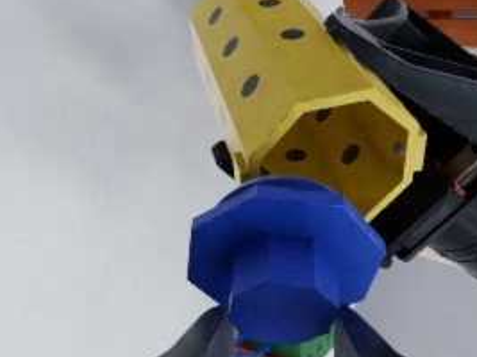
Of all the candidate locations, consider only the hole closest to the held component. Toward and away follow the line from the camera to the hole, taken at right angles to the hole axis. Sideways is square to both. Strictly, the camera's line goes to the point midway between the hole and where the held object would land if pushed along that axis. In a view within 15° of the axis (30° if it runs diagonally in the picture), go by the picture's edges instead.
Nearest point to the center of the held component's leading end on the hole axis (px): [342, 185]
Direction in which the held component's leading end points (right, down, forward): [0.05, -0.69, 0.72]
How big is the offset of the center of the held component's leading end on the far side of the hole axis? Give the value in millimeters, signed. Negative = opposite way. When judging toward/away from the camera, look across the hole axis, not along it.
2
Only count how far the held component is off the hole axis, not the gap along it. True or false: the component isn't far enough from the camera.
False
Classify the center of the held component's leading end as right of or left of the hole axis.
Left
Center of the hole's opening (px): [334, 171]
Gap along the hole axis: 6 mm
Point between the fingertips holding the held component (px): [280, 292]
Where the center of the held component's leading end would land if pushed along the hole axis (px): [276, 208]
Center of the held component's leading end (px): [282, 222]
